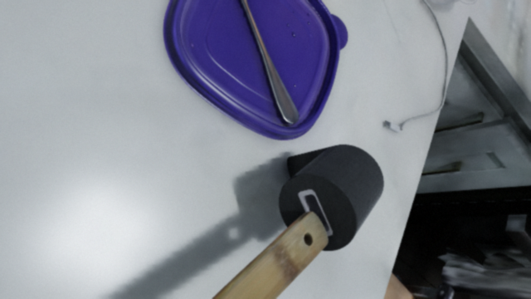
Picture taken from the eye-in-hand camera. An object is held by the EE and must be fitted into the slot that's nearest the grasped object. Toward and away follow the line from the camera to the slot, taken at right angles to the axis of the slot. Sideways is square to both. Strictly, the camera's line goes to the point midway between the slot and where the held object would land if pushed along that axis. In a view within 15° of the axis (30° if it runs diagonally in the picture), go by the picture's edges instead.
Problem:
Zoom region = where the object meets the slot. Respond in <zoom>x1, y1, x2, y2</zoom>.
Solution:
<zoom>240, 159, 380, 299</zoom>
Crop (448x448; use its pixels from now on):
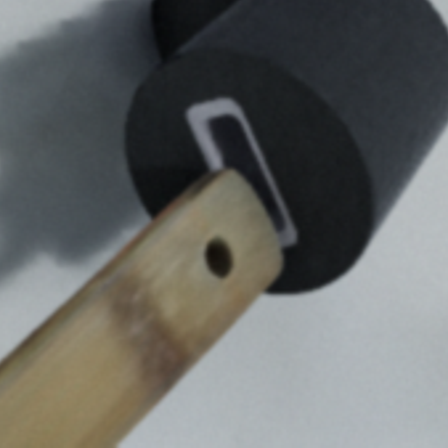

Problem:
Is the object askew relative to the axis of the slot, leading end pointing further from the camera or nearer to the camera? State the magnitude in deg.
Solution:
nearer, 6°

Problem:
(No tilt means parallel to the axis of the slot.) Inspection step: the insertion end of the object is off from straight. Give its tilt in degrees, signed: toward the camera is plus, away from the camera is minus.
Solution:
6°

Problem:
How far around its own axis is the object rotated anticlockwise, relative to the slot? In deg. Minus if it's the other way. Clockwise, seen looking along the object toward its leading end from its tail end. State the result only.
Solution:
5

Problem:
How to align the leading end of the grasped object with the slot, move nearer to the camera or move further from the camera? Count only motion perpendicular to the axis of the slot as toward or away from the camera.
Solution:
nearer

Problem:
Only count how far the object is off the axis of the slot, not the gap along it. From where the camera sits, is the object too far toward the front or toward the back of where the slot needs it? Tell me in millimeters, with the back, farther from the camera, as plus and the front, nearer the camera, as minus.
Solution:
+4 mm

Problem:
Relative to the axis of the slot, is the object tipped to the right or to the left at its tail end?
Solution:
left

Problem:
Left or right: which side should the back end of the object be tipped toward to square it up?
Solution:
Right

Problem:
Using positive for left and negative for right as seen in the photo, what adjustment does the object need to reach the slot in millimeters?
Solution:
+7 mm
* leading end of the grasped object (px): (254, 210)
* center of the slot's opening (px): (241, 175)
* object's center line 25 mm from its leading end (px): (187, 275)
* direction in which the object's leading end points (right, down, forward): [0.62, -0.35, 0.70]
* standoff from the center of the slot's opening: 1 mm
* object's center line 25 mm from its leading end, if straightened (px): (199, 274)
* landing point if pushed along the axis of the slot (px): (255, 209)
